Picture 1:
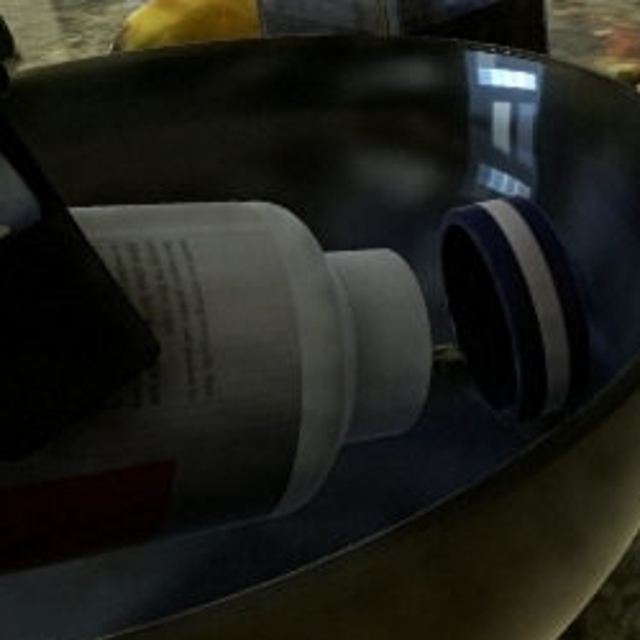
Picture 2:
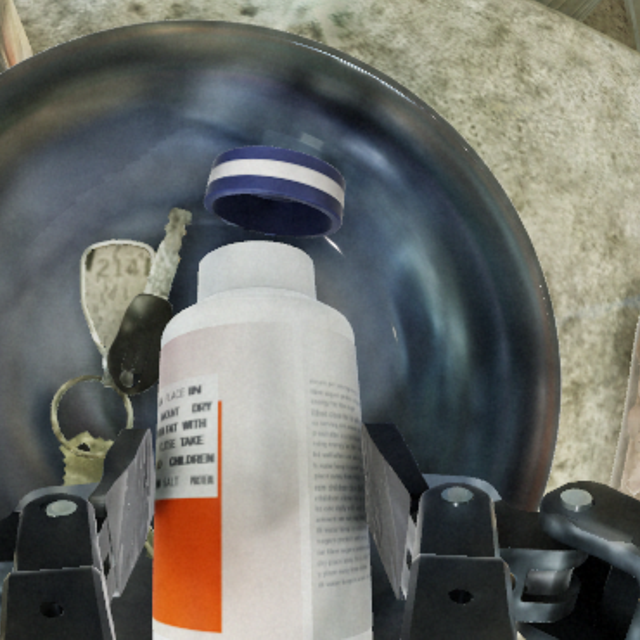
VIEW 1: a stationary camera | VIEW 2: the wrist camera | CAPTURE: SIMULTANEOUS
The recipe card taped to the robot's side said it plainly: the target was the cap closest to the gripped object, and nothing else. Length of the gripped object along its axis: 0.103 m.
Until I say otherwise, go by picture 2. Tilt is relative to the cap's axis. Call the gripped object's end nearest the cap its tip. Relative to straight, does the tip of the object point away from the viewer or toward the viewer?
away

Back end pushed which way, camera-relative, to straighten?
Away from the camera.

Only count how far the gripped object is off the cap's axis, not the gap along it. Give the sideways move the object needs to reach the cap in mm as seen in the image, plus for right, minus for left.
+2 mm

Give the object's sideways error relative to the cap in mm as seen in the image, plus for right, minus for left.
-2 mm

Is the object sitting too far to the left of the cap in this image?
Yes

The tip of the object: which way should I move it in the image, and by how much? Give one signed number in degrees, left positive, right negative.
-10.1°

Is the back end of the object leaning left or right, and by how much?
Right, 10.1°

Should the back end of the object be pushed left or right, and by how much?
Left, 10.1°
